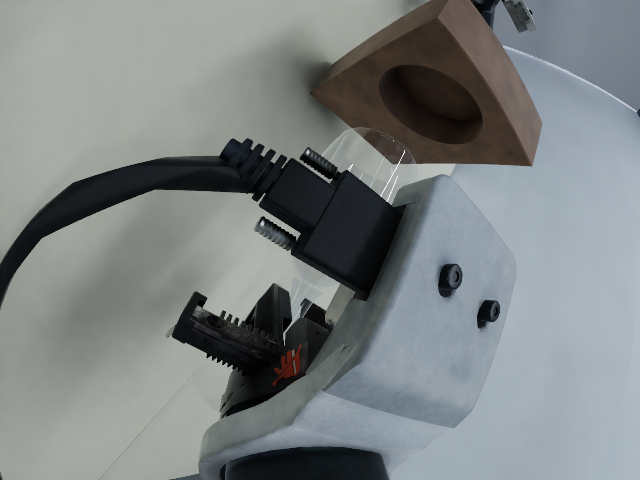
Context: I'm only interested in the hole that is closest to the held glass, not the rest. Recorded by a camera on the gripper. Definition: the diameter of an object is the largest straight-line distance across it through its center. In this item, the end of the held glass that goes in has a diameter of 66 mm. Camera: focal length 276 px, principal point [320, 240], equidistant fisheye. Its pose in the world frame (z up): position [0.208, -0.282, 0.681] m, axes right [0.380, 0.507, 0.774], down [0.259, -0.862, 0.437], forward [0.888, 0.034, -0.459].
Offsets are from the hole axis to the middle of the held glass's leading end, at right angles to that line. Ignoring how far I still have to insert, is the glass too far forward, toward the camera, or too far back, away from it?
It's too far back.
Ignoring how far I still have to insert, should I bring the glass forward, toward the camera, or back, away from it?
I should bring it forward.
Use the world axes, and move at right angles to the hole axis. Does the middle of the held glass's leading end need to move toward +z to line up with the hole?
yes
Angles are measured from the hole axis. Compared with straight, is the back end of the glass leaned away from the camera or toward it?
Toward the camera
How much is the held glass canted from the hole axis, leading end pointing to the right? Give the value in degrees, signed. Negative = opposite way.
-2
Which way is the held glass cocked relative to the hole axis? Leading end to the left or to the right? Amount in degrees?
left, 2°
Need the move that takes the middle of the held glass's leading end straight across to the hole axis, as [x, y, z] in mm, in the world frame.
[-24.4, 0.0, 25.2]
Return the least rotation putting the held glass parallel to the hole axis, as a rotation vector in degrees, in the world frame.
[5, 0, 8]
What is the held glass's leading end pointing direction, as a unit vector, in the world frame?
[0.15, 0.98, -0.09]
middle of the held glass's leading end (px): [377, 157]
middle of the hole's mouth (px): [429, 108]
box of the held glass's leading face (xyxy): [339, 126, 417, 184]
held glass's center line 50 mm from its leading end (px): [344, 218]
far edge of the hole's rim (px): [414, 131]
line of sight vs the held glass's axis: 57°
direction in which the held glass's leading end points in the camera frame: [0.48, -0.85, 0.21]
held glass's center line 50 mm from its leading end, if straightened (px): [341, 220]
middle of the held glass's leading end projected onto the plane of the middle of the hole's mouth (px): [398, 121]
